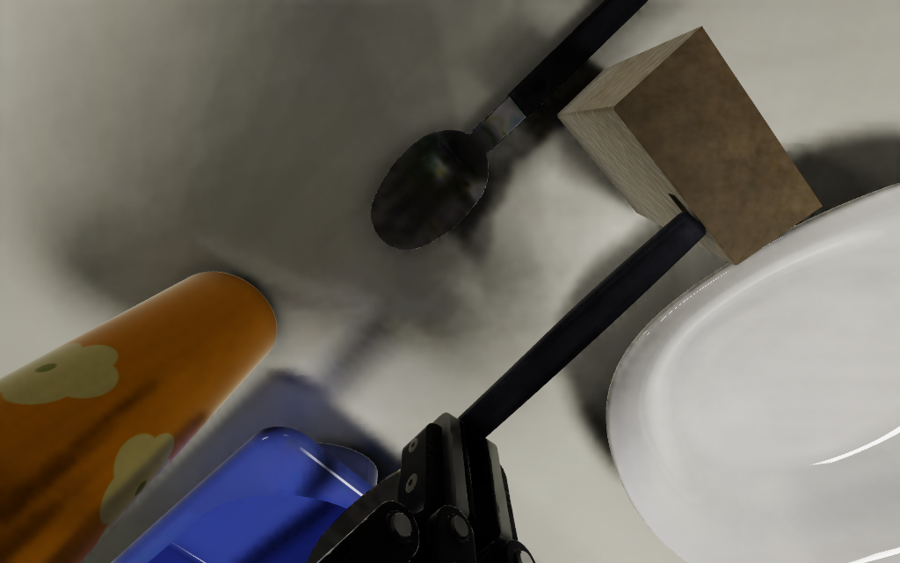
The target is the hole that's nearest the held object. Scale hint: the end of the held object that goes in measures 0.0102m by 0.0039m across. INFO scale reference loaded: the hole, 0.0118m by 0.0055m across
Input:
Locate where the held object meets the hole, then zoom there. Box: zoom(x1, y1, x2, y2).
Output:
zoom(570, 140, 750, 320)
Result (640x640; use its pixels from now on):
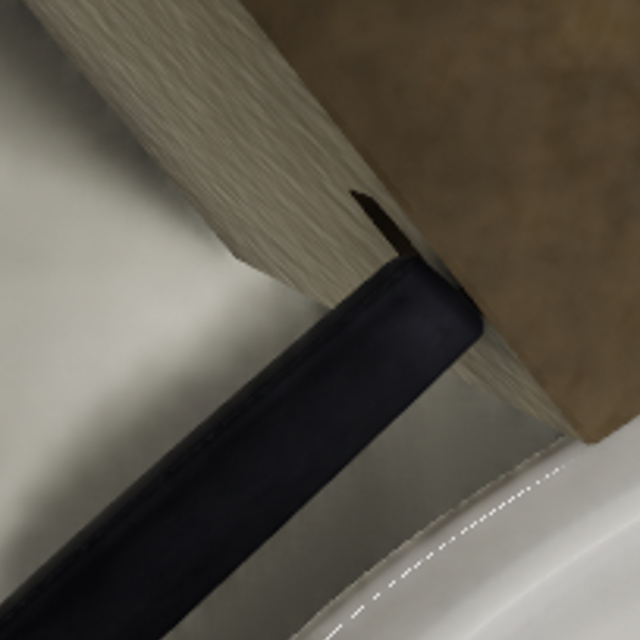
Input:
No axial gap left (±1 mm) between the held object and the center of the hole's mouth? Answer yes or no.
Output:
Yes
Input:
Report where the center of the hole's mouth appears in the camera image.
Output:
(401, 244)
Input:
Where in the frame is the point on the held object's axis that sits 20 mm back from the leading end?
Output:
(253, 465)
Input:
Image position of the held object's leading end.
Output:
(450, 285)
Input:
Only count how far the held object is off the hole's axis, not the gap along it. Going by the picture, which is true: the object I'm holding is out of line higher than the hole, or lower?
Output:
lower
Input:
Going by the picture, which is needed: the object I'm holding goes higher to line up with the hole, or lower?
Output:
higher
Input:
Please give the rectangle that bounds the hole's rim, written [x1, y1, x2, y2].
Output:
[349, 190, 450, 297]
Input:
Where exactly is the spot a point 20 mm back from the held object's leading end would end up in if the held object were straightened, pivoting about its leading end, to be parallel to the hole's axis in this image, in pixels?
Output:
(235, 447)
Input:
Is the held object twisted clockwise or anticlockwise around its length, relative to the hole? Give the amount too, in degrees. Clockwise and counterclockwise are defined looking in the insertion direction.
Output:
5° anticlockwise
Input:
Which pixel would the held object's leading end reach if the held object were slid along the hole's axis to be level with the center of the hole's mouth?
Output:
(454, 282)
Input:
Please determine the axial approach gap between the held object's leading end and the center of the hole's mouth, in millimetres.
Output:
0
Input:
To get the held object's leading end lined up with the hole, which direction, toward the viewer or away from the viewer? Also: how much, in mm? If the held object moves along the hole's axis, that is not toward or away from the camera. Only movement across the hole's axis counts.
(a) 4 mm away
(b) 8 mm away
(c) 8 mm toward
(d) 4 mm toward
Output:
a
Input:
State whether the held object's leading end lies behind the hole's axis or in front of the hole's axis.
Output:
In front
